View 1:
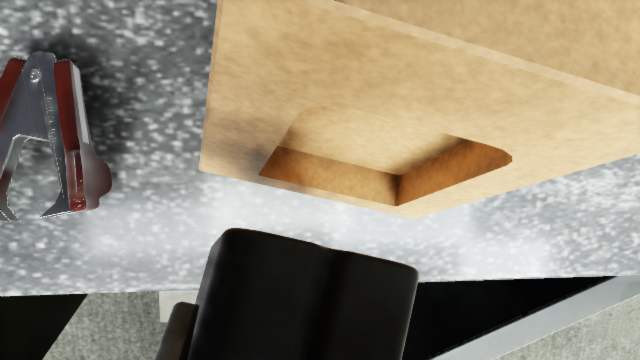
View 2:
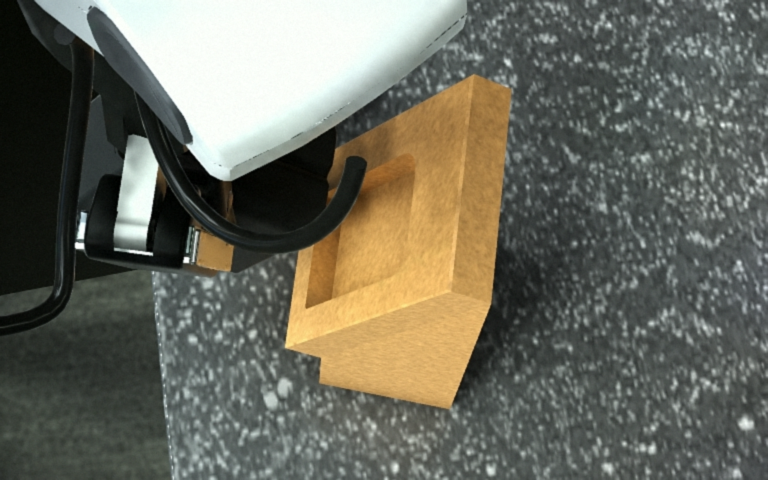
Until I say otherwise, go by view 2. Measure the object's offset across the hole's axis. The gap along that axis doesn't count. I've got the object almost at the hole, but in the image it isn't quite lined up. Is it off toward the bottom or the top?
top
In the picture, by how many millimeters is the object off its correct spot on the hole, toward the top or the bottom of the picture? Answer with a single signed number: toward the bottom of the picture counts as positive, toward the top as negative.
-2.9 mm
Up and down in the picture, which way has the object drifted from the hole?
Up
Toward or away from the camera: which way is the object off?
Away from the camera
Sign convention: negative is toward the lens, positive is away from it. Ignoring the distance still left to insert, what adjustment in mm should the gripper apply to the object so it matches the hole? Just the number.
-16.4
